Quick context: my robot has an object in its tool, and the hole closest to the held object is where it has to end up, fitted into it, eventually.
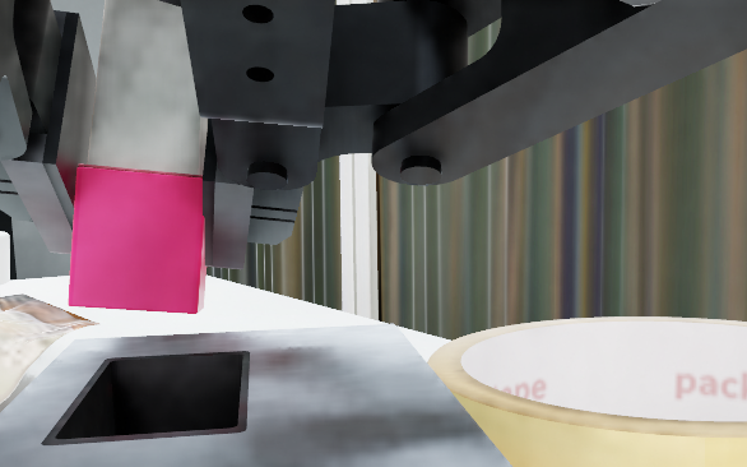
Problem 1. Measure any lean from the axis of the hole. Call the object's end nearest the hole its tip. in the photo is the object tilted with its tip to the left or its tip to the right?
left
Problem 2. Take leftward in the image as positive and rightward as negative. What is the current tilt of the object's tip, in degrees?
7°
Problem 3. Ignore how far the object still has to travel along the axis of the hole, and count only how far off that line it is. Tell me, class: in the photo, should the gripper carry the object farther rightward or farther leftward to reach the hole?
It should carry it farther rightward.
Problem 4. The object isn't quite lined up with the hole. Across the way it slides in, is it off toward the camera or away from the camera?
away
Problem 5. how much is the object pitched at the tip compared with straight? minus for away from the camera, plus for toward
+8°
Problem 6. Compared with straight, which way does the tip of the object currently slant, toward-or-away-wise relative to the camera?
Toward the camera
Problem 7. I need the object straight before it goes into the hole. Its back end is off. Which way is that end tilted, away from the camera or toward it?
Away from the camera.
